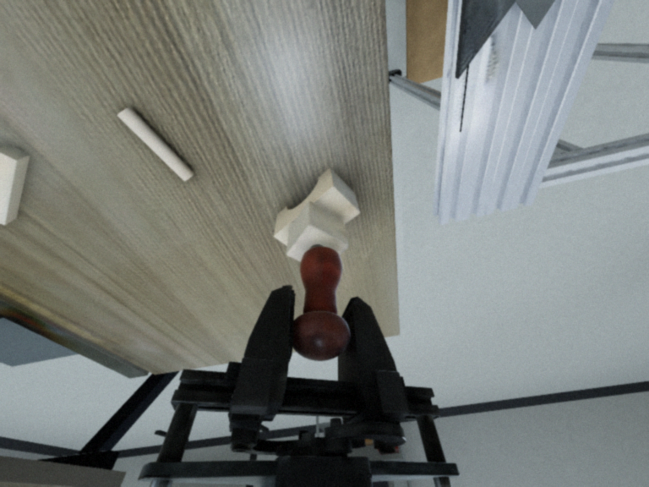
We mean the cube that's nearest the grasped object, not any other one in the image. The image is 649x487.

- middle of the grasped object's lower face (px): (321, 260)
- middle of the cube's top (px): (317, 251)
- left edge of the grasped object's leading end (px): (301, 260)
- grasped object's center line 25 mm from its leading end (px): (320, 294)
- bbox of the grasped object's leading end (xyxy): [301, 245, 341, 272]
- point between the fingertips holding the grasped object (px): (318, 303)
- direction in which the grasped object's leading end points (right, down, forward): [0.01, -0.68, 0.74]
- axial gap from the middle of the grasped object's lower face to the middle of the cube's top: 8.4 mm
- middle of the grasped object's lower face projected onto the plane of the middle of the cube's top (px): (320, 250)

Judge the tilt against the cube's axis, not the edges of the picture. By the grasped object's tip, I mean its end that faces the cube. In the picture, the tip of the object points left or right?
right

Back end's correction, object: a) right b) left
a

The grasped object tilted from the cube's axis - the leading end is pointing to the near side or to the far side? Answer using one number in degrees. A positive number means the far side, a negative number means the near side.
-2

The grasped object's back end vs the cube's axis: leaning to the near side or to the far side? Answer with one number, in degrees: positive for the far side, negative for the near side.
2

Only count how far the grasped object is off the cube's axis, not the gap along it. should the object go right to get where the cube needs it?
no

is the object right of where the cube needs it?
yes
